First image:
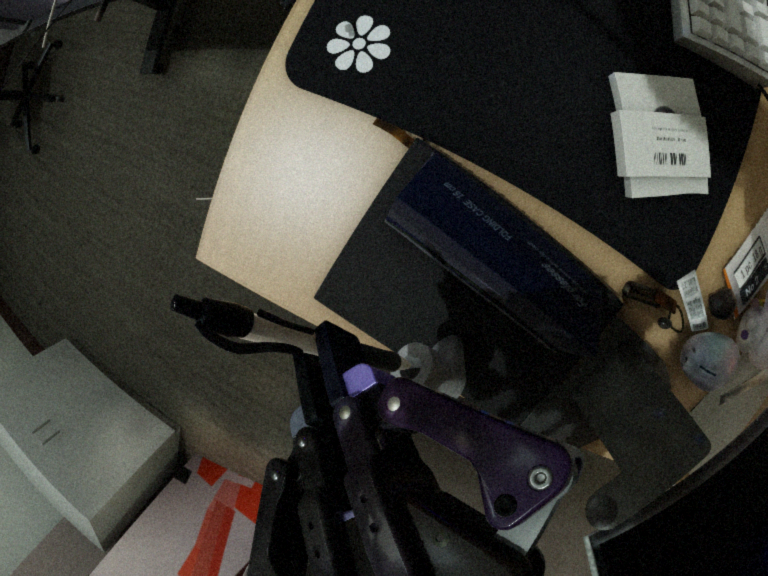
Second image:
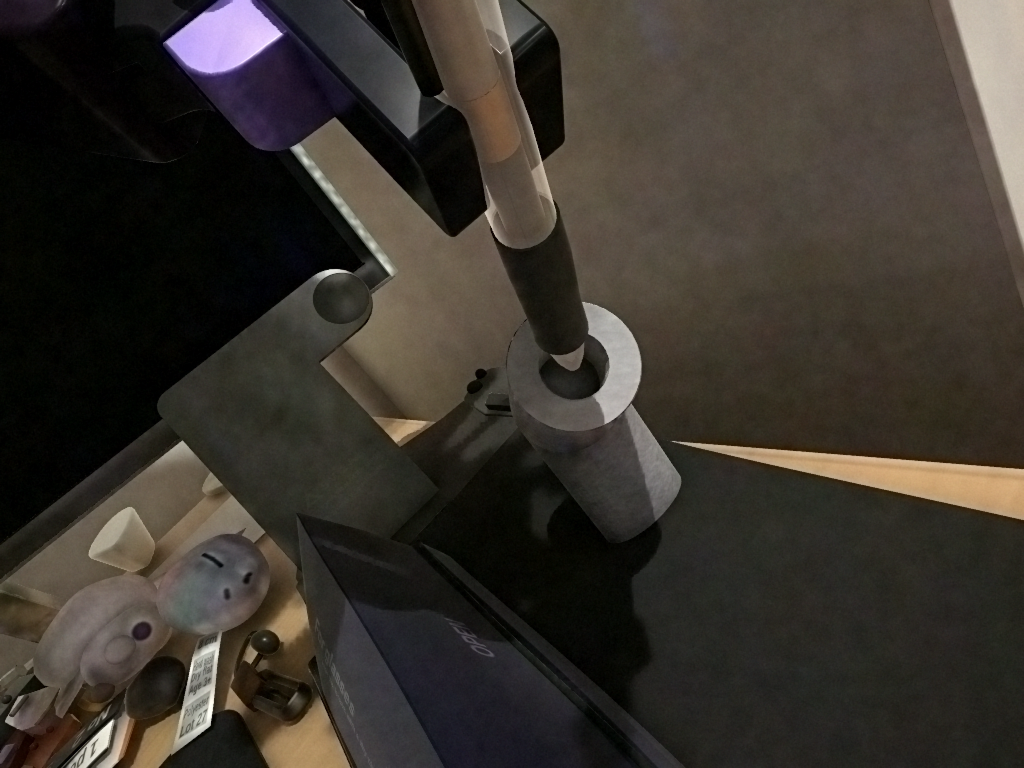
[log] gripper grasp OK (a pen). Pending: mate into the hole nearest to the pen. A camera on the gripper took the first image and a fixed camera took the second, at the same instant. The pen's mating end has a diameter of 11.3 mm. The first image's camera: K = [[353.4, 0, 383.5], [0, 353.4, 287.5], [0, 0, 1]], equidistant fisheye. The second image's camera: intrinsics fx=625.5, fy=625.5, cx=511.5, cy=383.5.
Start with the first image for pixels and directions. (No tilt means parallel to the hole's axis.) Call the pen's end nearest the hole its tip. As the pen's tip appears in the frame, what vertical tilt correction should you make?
Tip tilted down
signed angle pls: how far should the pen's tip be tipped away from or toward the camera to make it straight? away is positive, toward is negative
-14°
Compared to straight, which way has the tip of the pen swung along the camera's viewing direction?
Away from the camera
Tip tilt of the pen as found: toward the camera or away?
As found, the tip is tilted 14° away from the camera.
